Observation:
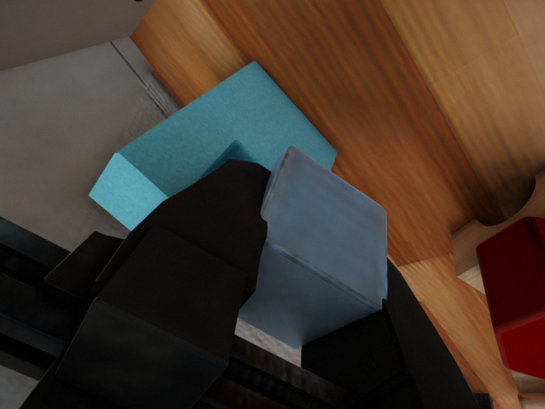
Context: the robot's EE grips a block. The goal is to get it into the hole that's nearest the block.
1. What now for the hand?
Tilt the block's rear end 9 degrees down in the image and 5 degrees farther from the camera, pivoting on its leading end. Twist it 6 degrees clockwise, as seen from its rear end. Shift the block 22 mm up in the image and 18 mm farther from the camera. Then push it straight in.
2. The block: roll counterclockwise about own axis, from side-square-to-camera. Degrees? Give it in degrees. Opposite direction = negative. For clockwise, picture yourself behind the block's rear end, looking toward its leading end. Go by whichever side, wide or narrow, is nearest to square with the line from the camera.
27
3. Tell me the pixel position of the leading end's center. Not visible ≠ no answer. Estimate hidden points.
(265, 274)
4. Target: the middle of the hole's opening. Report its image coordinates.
(252, 194)
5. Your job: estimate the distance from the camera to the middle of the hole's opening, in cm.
10.4 cm
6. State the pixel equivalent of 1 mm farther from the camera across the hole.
2.0
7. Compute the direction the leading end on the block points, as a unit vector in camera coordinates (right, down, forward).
[-0.50, 0.54, 0.68]
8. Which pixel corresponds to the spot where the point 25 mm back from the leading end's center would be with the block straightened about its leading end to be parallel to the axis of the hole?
(336, 240)
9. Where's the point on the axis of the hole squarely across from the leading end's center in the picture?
(260, 188)
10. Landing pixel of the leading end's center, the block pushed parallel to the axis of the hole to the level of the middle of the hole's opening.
(255, 279)
